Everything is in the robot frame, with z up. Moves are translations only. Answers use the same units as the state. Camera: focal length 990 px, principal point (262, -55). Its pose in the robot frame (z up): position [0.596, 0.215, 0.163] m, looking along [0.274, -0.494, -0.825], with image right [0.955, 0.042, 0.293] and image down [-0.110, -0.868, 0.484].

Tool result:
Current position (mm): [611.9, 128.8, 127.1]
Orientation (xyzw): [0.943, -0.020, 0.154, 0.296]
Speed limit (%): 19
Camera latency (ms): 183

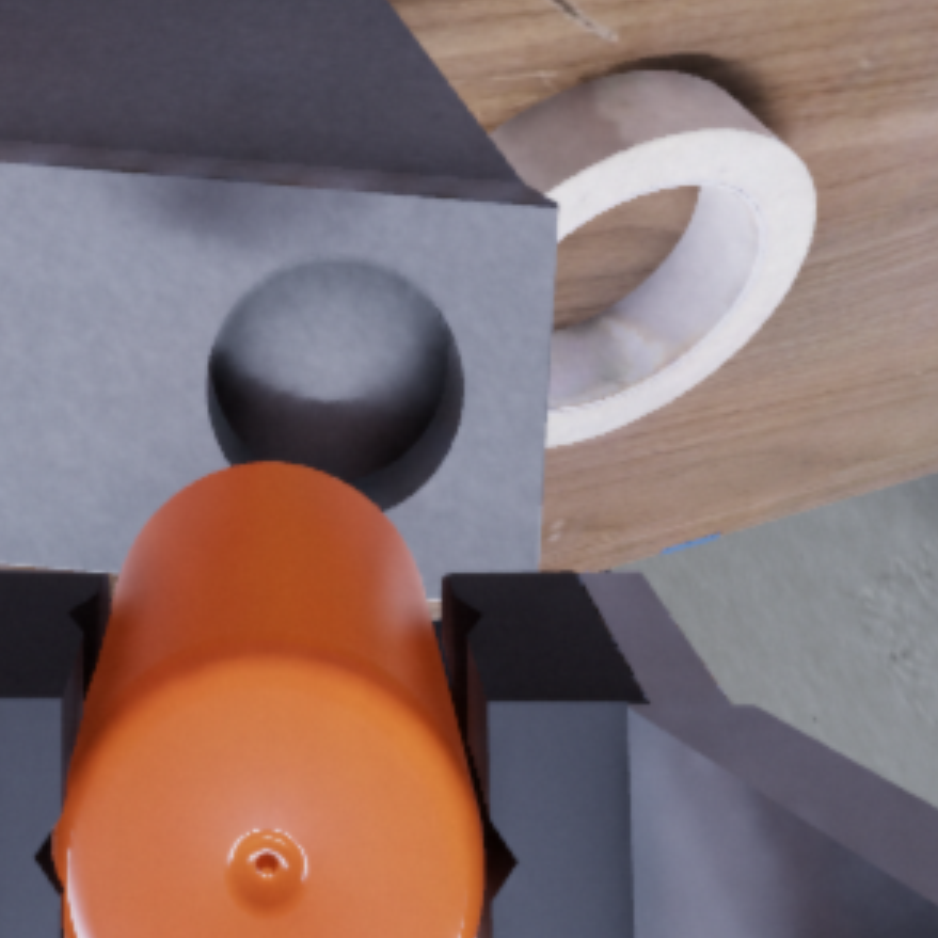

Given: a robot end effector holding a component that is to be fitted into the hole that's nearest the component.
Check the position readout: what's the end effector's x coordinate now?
611.9
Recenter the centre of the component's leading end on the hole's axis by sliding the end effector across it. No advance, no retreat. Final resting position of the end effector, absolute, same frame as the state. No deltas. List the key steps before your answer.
Now at [611.9, 128.8, 127.1]
Move by [8.8, 6.3, -1.6]
x: 611.9 + 8.8 = 620.7
y: 128.8 + 6.3 = 135.1
z: 127.1 - 1.6 = 125.5
Final answer: [620.7, 135.1, 125.5]
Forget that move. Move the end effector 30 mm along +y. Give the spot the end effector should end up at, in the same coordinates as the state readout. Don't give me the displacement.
[611.9, 158.8, 127.1]
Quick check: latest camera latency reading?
183 ms
